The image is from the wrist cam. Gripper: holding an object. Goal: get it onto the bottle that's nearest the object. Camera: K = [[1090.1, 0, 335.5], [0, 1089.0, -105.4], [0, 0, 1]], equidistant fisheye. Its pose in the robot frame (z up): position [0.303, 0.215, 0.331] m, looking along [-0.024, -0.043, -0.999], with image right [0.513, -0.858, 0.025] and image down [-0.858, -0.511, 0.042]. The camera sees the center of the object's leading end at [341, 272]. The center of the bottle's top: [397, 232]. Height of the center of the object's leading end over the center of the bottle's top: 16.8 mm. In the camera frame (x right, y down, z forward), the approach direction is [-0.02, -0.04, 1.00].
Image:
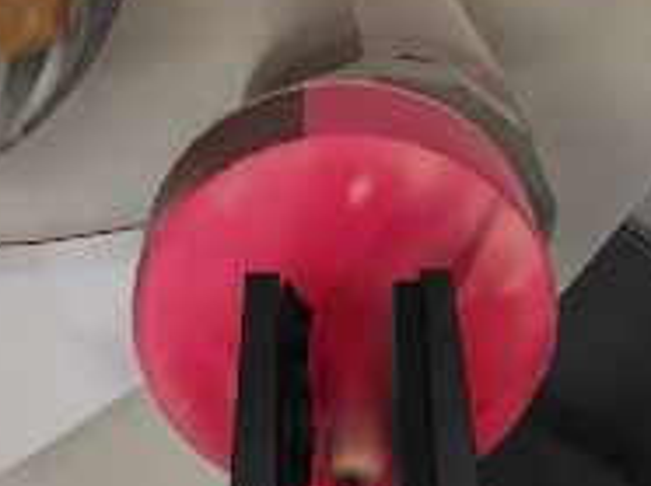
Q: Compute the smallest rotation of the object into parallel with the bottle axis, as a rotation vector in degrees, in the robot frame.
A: [0, 0, 0]

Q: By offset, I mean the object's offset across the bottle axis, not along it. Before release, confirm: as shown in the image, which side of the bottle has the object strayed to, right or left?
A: Left

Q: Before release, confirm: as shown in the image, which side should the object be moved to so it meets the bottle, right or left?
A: Right

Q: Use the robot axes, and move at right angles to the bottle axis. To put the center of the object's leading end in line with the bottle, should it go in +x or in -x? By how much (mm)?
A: +x, 5 mm

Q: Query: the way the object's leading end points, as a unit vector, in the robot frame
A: [0.01, 0.00, -1.00]

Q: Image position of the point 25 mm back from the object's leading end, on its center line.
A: [345, 343]

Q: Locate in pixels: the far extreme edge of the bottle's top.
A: [417, 372]

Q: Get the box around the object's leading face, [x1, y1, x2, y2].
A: [142, 80, 537, 440]

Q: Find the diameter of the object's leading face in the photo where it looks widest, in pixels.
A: 394 px

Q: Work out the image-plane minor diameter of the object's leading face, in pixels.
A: 357 px

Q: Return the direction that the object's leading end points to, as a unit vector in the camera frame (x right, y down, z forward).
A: [-0.02, -0.05, 1.00]

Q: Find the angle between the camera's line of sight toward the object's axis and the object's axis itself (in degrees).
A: 23°

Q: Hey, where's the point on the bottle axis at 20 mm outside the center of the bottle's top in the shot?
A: [407, 277]

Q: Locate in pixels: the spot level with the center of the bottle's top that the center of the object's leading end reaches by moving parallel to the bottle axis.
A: [338, 235]

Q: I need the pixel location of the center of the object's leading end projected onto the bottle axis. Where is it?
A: [406, 269]
